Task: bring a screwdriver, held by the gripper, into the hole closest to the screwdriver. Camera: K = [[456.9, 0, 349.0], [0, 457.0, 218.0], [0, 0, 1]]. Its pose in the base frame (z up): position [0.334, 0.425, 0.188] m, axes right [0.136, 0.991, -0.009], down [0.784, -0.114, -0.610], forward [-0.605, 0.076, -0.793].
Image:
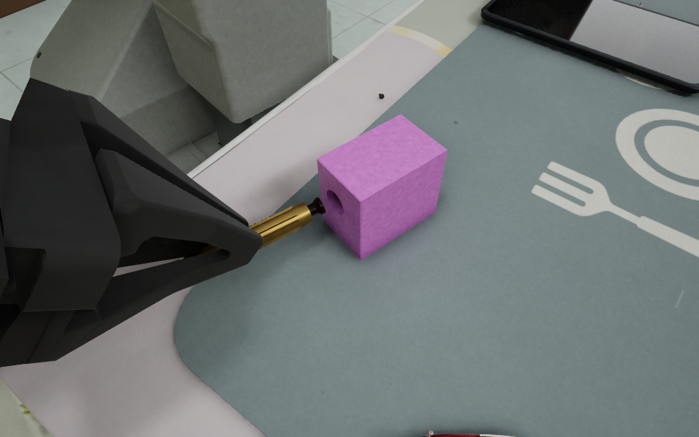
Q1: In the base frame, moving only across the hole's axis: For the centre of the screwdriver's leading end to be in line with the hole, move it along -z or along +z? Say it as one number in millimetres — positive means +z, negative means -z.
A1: -1.3
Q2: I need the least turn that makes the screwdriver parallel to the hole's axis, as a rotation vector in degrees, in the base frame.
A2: [-2, -1, 6]
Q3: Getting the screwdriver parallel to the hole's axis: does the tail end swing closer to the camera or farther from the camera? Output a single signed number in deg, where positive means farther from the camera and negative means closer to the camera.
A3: -6
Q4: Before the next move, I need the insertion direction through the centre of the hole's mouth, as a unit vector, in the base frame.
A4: [-0.49, 0.87, 0.00]
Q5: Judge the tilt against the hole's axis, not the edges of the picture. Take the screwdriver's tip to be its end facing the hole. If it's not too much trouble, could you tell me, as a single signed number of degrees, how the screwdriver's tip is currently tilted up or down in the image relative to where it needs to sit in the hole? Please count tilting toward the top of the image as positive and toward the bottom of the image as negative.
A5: -4°
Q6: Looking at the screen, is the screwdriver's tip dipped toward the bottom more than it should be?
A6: Yes
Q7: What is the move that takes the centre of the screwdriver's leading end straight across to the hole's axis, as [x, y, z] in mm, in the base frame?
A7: [1.4, 0.8, -1.3]
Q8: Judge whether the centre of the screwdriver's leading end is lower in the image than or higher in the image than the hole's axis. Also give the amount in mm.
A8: Higher, 2.0 mm
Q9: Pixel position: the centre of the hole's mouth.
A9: (335, 202)
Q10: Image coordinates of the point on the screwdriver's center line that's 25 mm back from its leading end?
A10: (270, 230)
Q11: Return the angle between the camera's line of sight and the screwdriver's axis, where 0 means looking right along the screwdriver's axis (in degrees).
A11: 77°
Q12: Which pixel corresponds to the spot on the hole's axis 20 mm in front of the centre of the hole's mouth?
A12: (297, 224)
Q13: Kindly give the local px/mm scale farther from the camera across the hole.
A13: 0.8
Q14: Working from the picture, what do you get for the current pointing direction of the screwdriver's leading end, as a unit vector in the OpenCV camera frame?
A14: [0.86, -0.44, 0.27]
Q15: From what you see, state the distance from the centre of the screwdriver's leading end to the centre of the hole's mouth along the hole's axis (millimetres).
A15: 6.1 mm
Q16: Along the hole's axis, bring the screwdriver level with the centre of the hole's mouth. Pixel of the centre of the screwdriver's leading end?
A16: (332, 198)
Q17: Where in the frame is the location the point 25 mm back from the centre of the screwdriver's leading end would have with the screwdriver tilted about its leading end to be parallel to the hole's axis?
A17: (272, 232)
